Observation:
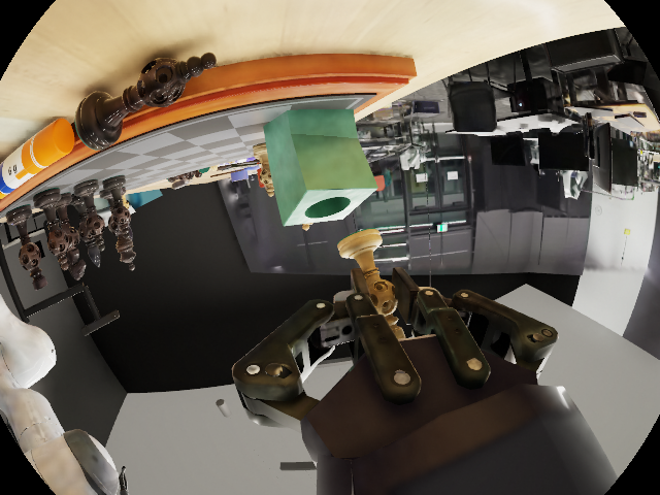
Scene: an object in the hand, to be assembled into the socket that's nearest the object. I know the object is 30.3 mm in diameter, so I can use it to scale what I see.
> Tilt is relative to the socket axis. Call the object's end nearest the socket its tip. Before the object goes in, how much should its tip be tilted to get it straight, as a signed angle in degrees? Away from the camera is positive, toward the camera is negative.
-3°
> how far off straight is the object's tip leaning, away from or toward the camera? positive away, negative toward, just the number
+3°
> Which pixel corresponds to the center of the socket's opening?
[327, 208]
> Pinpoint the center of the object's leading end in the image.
[357, 237]
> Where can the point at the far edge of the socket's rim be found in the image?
[331, 215]
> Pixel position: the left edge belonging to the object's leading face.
[336, 244]
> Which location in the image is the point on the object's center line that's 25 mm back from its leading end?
[370, 271]
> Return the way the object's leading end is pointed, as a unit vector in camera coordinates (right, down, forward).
[-0.30, -0.92, 0.26]
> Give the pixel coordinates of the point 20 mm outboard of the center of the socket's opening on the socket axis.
[335, 234]
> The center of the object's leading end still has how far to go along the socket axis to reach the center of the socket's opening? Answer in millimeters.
26.9 mm
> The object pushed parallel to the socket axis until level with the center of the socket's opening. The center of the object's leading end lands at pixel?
[345, 201]
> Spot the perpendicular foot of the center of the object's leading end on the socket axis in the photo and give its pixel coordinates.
[338, 243]
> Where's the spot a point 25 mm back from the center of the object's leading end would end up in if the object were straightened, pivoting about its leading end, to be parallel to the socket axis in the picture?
[369, 272]
